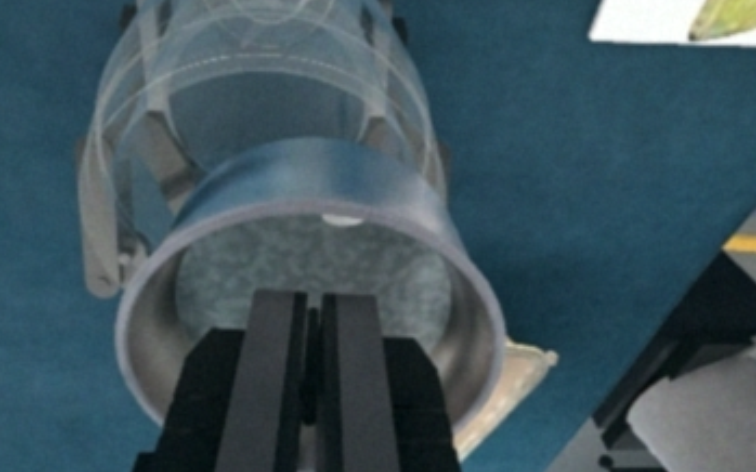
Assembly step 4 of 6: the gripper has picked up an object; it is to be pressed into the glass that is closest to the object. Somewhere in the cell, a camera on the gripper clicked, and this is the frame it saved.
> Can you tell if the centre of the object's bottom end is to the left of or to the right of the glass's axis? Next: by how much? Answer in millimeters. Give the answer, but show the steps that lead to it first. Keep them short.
Leading end at [315, 274], glass at [270, 231]
Gap along the axis ≈ 7.8 mm
Pushed straight in, it lands at [312, 245]
Its miss has a component of 41.1 px right
Scale that way ≈ 5.72 px/mm
Offset = 41.1 / 5.72 = 7.2 mm
=> 7.2 mm right
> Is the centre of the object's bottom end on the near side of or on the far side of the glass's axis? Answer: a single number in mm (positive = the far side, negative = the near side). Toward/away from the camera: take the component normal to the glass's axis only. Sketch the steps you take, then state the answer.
Leading end at [315, 274], glass at [270, 231]
Gap along the axis ≈ 7.8 mm
Pushed straight in, it lands at [312, 245]
Its miss has a component of 15.5 px to the far side
Scale that way ≈ 4.51 px/mm
Offset = 15.5 / 4.51 = 3.4 mm
=> 3.4
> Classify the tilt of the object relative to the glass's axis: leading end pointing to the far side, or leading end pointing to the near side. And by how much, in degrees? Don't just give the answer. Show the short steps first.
If it were straight, the object would be seen about 42° from end-on
It's seen about 37° from end-on
Its back end leans 42 - 37 = 5° to the near side, so its leading end points to the far side
=> 5° to the far side
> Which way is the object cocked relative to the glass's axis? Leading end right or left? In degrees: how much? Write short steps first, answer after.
Leading end at [315, 274]
30 mm back along its center line: [309, 423]
If it were straight, that would be at [331, 436]
The difference has a component of 21.8 px left
At about 8.21 px/mm, that's 21.8 / 8.21 = 2.7 mm
Its back end leans asin(2.7 / 30) = 5° that way, so its leading end points right
=> 5° right
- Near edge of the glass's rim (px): [256, 71]
